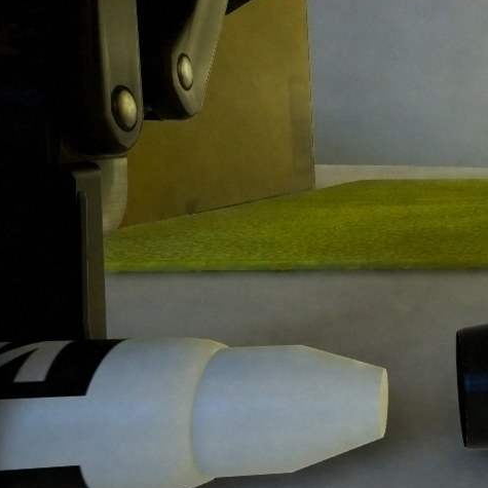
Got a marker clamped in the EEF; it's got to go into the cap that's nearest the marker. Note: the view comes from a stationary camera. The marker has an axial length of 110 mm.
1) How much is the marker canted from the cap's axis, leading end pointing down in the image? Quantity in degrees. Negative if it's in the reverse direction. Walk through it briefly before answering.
Leading end at (384, 402)
30 mm back along its center line: (112, 415)
If it were straight, that would be at (100, 436)
The difference has a component of 19.8 px up in the image
At about 9.44 px/mm, that's 19.8 / 9.44 = 2.1 mm
Its back end leans asin(2.1 / 30) = 4° that way, so its leading end points down in the image
Final answer: 4
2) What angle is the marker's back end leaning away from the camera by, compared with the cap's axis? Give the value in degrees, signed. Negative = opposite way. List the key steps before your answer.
Leading end at (384, 402)
30 mm back along its center line: (112, 415)
If it were straight, that would be at (100, 436)
The difference has a component of 8.9 px away from the camera
At about 4.42 px/mm, that's 8.9 / 4.42 = 2.0 mm
Its back end leans asin(2.0 / 30) = 4° that way, so its leading end points towards the camera
Final answer: 4
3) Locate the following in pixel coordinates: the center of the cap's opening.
(463, 387)
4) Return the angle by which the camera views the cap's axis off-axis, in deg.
86°
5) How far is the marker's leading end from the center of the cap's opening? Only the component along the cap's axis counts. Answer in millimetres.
9.8 mm
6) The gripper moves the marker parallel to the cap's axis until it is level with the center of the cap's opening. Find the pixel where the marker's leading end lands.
(465, 392)
